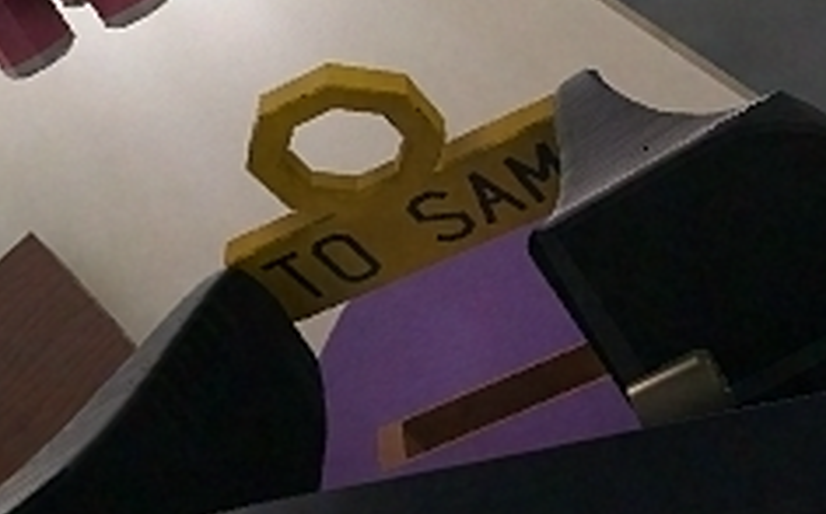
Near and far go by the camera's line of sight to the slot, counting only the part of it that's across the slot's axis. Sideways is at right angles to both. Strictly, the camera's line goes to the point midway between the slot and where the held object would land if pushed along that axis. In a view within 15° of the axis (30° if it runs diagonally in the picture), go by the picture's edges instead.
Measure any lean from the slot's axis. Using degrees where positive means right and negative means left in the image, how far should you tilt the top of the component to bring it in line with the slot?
6.9°
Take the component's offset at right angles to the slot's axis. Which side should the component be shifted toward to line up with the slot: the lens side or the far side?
the lens side
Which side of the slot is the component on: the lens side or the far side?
the far side
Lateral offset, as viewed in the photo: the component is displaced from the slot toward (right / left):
Left
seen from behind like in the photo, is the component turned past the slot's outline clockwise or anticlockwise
clockwise
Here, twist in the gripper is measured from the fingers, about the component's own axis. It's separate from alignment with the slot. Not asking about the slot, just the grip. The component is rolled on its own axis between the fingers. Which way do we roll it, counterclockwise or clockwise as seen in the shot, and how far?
Counterclockwise, 7.1°
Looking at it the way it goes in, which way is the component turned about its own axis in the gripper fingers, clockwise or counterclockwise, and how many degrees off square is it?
7.1° clockwise
